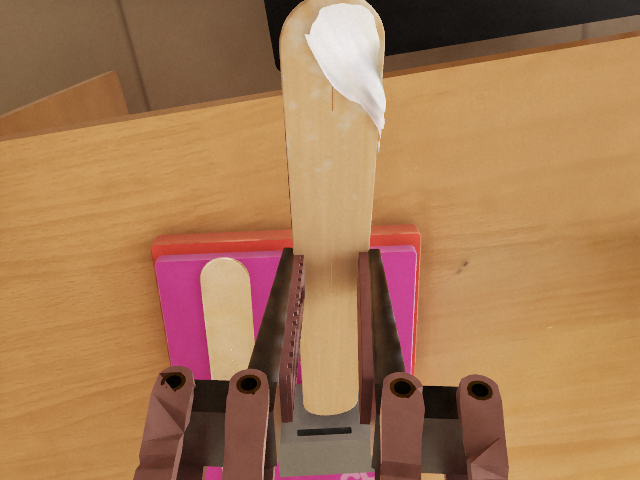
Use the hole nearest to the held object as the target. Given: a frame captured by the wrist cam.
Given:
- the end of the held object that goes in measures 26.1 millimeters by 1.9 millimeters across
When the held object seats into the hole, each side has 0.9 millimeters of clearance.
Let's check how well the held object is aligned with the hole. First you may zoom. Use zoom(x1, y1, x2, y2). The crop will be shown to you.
zoom(260, 290, 450, 480)
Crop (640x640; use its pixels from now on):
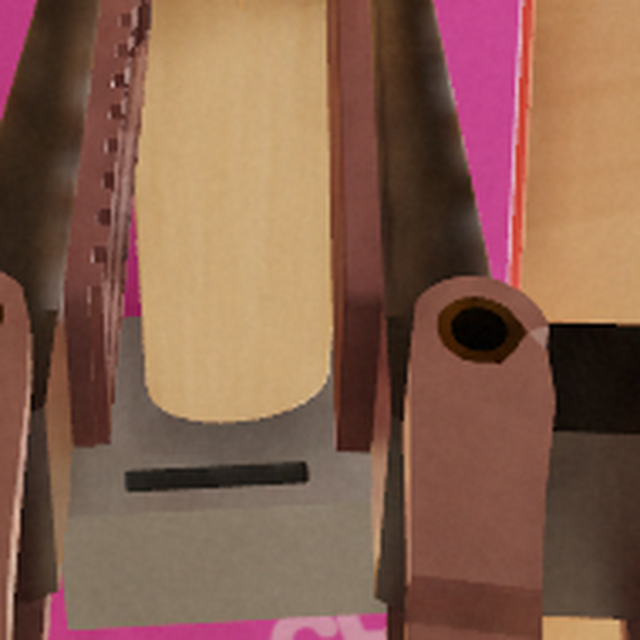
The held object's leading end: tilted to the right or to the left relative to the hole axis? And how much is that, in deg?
0 degrees
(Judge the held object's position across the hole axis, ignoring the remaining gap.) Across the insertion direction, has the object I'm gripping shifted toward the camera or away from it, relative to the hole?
It has shifted away from the camera.
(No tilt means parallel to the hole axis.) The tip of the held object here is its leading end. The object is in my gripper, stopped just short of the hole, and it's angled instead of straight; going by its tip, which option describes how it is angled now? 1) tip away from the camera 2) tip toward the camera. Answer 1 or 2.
1
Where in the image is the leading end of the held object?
(237, 417)
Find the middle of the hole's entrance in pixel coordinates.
(216, 477)
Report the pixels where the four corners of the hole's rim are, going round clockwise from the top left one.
(124, 470), (307, 461), (309, 483), (124, 492)
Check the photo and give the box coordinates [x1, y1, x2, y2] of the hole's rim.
[124, 461, 309, 492]
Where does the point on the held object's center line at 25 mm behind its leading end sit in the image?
(238, 331)
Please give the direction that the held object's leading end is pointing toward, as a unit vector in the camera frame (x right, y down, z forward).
[0.00, 0.69, 0.72]
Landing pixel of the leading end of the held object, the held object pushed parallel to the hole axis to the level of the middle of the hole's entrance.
(236, 466)
